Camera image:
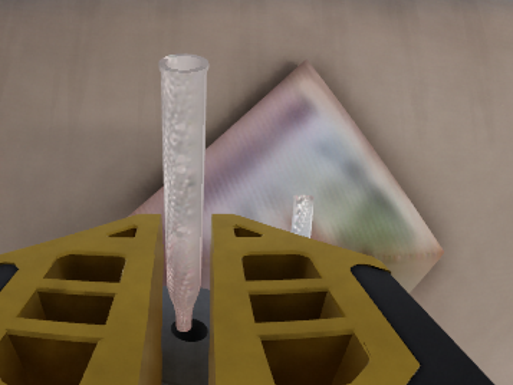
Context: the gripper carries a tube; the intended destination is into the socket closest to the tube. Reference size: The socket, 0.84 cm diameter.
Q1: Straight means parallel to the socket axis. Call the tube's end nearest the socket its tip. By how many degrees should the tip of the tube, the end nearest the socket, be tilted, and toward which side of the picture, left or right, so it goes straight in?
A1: 5° to the left

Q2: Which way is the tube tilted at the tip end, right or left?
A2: Right

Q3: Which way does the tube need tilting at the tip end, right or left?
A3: Left

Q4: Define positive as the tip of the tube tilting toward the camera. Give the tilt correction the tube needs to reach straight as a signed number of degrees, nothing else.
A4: 14

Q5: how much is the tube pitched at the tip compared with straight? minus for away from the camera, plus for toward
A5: -14°

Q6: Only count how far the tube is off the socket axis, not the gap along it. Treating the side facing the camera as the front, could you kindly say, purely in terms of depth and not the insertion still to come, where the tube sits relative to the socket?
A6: In front of it

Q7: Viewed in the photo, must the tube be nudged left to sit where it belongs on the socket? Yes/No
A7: No

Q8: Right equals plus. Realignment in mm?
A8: 1 mm
